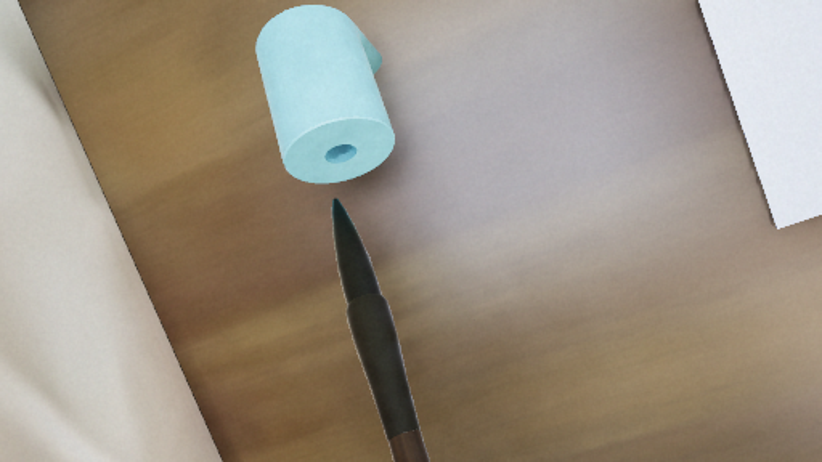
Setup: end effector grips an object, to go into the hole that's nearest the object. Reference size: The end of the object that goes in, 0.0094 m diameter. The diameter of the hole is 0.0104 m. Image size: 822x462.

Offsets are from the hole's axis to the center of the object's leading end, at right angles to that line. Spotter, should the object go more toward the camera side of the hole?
Yes
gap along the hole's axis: 12.7 mm
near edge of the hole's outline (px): (338, 145)
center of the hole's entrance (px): (341, 154)
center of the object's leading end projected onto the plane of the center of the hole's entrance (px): (325, 164)
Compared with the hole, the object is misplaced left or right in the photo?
Left
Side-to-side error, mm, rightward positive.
-5.7 mm
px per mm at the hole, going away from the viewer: 1.7
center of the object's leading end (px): (335, 198)
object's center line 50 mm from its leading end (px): (377, 344)
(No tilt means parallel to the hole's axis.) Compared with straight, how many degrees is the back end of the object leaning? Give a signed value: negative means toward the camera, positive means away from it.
-13°
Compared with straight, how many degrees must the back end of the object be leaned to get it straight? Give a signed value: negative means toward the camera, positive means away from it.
+13°
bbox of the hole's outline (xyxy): [324, 144, 356, 163]
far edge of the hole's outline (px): (343, 162)
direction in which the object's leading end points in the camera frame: [-0.31, -0.78, 0.54]
